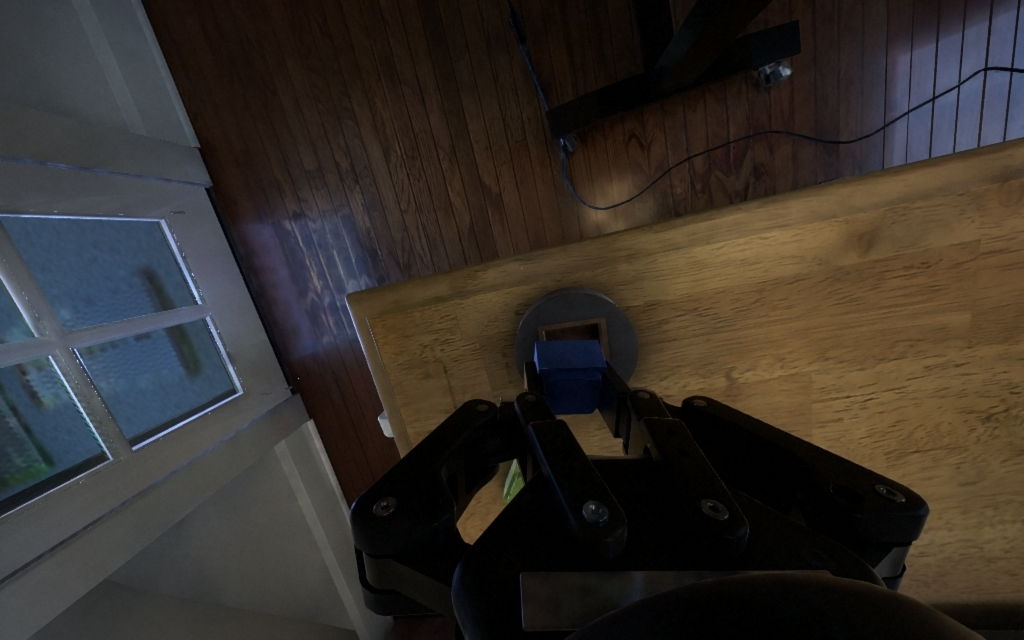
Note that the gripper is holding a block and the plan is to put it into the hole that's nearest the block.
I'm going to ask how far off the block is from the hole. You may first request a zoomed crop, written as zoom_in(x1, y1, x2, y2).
zoom_in(490, 270, 640, 420)
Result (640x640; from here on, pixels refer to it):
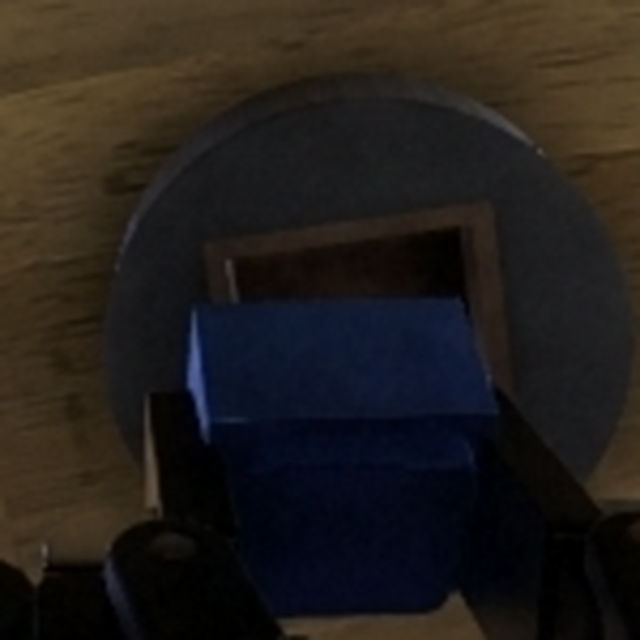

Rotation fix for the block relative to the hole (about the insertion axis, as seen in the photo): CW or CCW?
CCW

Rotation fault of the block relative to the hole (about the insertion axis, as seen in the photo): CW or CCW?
CW

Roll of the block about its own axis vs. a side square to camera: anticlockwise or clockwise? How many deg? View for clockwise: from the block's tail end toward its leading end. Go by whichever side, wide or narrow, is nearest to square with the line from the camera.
14° clockwise

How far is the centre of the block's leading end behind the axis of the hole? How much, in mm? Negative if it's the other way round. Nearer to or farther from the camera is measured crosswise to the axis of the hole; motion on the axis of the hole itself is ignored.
-4

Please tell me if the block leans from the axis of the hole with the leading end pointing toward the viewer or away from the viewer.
toward

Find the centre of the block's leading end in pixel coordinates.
(314, 393)

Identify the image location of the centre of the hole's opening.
(363, 356)

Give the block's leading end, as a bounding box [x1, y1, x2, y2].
[183, 296, 460, 481]

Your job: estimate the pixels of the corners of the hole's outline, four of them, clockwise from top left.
(226, 259), (472, 224), (499, 451), (261, 479)

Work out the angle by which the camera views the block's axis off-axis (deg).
47

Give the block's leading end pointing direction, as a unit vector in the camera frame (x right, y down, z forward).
[-0.03, -0.62, 0.79]

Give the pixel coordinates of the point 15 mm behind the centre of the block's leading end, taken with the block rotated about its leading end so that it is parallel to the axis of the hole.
(321, 443)

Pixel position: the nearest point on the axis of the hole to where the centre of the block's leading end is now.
(377, 410)

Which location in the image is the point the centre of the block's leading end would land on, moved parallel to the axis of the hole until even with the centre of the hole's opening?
(306, 341)

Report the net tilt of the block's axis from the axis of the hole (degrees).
24
